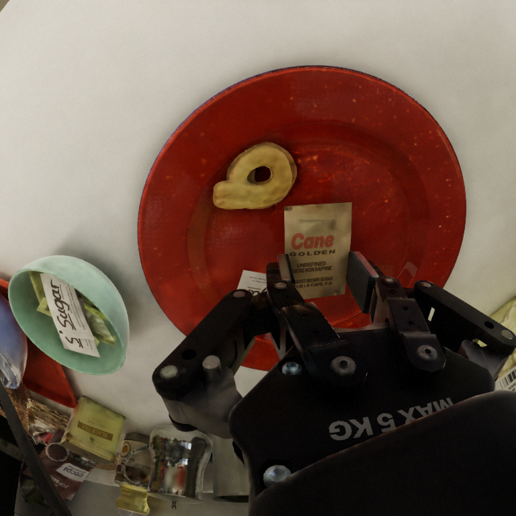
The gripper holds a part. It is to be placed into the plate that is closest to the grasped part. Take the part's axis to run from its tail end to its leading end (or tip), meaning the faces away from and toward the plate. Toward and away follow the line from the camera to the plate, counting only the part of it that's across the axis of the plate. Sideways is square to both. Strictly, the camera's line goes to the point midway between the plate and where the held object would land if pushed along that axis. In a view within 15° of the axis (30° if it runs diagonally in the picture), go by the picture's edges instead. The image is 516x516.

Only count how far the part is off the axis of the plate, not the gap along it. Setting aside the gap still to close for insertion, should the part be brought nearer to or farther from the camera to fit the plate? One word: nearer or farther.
farther
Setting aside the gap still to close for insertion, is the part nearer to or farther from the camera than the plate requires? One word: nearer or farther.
nearer
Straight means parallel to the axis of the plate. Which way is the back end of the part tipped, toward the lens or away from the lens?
Toward the lens
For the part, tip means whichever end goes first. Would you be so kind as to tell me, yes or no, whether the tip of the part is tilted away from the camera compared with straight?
Yes
